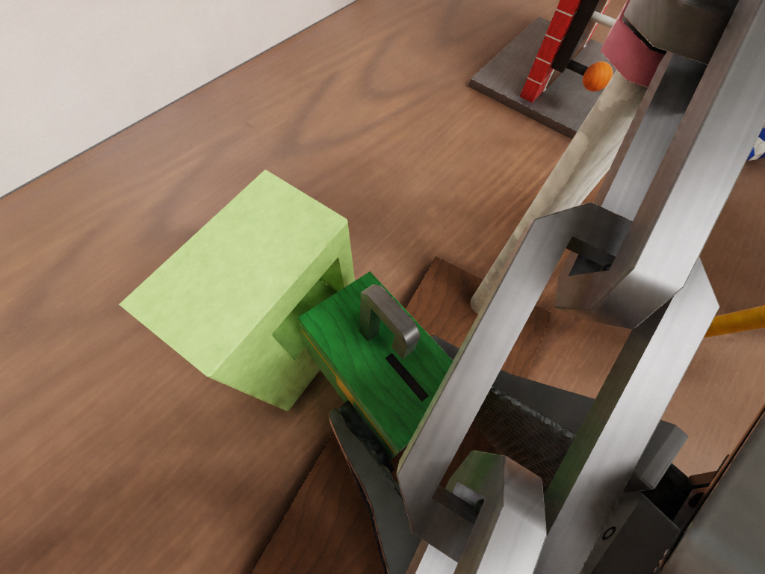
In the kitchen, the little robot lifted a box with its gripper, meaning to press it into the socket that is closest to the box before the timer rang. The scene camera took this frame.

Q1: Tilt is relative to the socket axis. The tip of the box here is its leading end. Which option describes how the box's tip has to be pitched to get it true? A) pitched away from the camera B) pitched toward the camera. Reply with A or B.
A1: B
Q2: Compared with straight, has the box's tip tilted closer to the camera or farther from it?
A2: Farther from the camera.
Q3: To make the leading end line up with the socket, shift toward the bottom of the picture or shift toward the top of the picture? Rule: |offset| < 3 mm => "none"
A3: Down
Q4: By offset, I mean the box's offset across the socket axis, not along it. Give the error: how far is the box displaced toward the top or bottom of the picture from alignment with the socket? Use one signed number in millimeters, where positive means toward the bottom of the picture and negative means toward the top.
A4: -4.5 mm
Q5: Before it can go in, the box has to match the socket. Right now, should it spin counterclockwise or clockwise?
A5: counterclockwise
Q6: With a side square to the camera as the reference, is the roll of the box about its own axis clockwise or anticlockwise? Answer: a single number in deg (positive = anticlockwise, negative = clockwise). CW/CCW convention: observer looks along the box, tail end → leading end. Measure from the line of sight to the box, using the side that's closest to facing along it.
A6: -15.0
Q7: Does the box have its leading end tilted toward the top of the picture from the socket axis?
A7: Yes
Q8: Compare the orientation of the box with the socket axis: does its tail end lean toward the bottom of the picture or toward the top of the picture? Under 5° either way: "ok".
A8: Down
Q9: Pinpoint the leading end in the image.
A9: x=336, y=314
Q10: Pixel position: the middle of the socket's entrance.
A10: x=314, y=312
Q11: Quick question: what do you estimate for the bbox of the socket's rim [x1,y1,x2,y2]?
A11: [271, 256, 346, 360]
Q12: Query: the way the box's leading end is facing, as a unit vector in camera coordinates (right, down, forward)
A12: [-0.63, -0.69, 0.36]
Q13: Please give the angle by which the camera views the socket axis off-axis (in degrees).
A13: 70.6°
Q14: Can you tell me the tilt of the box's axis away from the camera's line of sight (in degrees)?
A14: 67.4°
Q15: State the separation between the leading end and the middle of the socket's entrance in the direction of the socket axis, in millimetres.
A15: 7.2 mm
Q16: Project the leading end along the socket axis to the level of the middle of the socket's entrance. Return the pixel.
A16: x=322, y=304
